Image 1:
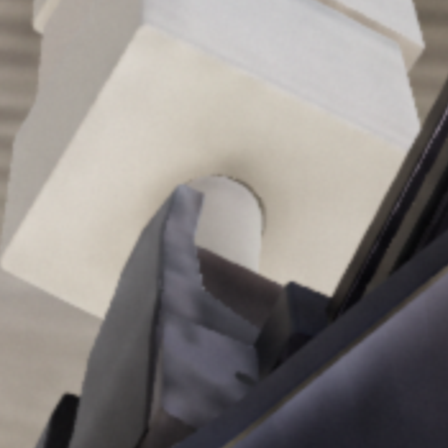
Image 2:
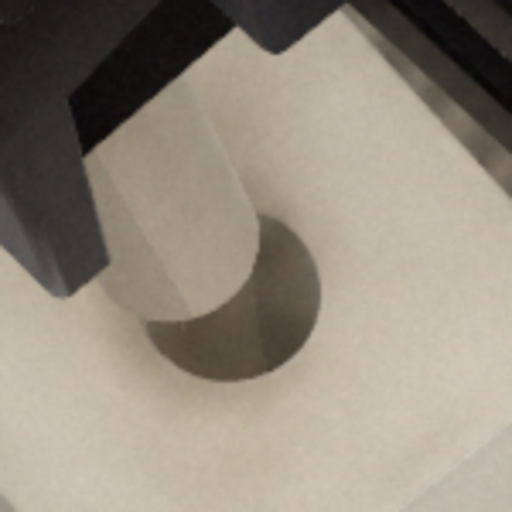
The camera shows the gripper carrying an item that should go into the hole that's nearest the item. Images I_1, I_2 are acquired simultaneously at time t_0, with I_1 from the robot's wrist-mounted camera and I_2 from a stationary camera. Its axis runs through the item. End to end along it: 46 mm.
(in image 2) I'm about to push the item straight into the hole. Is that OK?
Not yet. Tilt the item's rear end 7° to the right, pivoting on its leading end. Shift the item 2.2 mm to the right and 1.2 mm nearer to the camera. Then push it straight in.
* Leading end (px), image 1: (214, 218)
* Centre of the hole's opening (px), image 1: (214, 221)
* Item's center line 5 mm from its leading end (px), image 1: (211, 239)
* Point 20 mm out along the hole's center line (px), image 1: (221, 331)
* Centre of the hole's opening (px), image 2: (230, 293)
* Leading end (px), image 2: (175, 244)
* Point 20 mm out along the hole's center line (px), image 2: (198, 120)
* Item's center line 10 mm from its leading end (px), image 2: (129, 165)
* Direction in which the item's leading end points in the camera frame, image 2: [0.00, 0.24, 0.97]
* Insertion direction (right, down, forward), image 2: [-0.12, 0.28, 0.95]
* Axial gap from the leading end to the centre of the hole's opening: 4.3 mm
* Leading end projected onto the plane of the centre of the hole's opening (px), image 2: (182, 278)
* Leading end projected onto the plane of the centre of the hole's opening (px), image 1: (213, 196)
